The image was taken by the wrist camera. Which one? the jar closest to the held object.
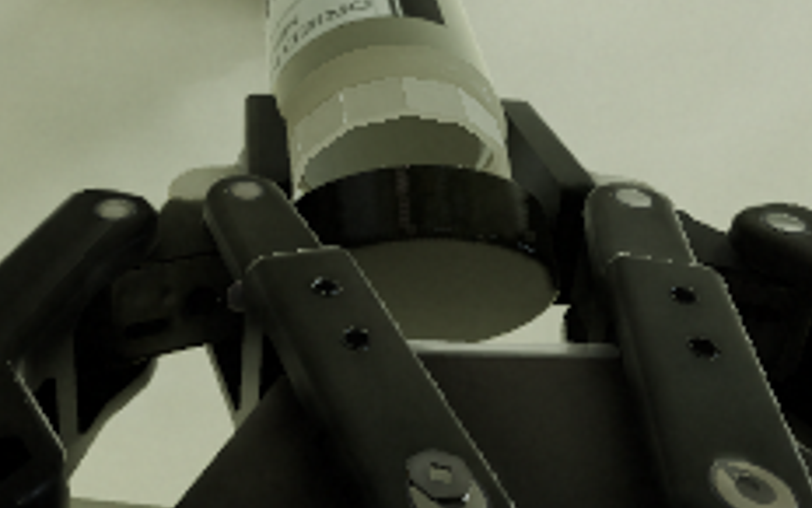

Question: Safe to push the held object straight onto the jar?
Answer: No. Swing the held object's tail end 5 degrees right and 14 degrees closer to the camera, pivoting on its leading end. Move the held object 2.7 mm closer to the camera. Then guide it straight on.

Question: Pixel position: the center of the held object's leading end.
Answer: (406, 235)

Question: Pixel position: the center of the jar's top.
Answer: (398, 197)

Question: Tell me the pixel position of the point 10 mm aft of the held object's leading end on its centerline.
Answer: (413, 291)

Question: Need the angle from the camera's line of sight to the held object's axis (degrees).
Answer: 63 degrees

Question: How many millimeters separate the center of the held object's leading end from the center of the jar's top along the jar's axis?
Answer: 6.2 mm

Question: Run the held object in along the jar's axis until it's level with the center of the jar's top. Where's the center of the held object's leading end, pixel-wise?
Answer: (400, 208)
